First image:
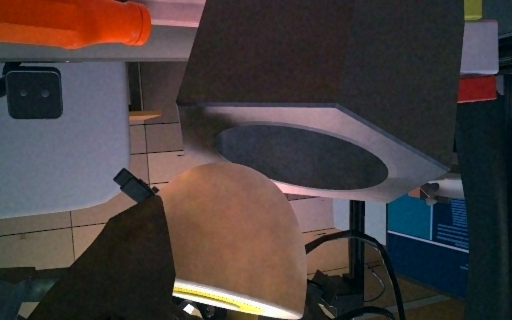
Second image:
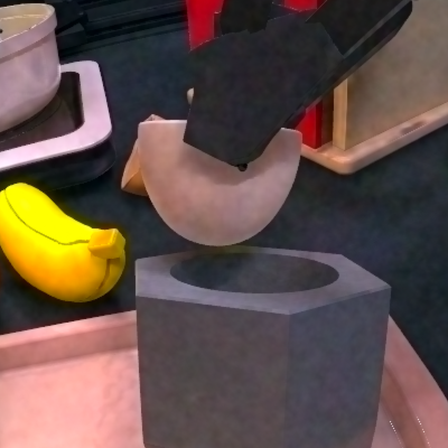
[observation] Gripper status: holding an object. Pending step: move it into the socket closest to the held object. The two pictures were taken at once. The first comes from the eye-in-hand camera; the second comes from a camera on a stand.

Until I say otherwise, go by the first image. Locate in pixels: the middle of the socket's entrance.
[298, 162]
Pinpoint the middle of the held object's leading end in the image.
[238, 169]
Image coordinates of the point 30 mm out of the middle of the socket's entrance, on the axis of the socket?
[271, 296]
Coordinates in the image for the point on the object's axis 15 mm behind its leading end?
[223, 232]
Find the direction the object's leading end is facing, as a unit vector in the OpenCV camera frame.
[0.21, -0.91, 0.37]
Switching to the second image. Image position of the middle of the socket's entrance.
[254, 270]
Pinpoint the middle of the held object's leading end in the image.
[213, 244]
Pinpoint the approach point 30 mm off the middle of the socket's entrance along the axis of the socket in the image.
[257, 140]
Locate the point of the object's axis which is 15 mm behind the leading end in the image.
[217, 183]
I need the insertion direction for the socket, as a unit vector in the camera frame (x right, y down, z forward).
[-0.01, 0.96, 0.30]
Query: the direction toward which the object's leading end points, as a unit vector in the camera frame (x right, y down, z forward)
[-0.07, 0.97, 0.25]
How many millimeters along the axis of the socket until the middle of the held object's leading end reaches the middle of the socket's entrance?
4.3 mm
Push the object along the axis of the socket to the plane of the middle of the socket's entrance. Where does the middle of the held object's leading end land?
[213, 261]
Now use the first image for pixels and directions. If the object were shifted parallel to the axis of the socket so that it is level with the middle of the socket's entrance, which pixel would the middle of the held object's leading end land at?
[243, 151]
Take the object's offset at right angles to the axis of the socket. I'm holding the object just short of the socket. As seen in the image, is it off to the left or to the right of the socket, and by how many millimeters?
To the left, 12.9 mm
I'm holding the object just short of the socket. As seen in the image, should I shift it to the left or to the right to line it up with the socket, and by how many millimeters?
To the right, 12.9 mm
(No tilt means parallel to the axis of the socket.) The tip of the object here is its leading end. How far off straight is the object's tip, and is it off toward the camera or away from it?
4°, away from the camera
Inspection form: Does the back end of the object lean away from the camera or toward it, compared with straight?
The back end leans 4° toward the camera.
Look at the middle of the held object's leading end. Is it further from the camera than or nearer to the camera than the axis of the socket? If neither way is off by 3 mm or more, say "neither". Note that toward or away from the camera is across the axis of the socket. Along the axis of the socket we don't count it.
neither
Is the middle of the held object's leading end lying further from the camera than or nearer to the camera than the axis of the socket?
Further
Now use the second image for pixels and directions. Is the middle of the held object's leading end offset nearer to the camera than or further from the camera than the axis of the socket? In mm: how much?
8.4 mm further
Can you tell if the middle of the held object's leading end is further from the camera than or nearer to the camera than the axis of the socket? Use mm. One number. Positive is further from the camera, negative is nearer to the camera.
8.4
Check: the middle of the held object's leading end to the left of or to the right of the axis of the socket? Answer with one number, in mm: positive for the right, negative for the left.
-9.9
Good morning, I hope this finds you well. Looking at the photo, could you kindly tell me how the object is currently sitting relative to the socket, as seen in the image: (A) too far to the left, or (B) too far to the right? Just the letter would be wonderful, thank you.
A
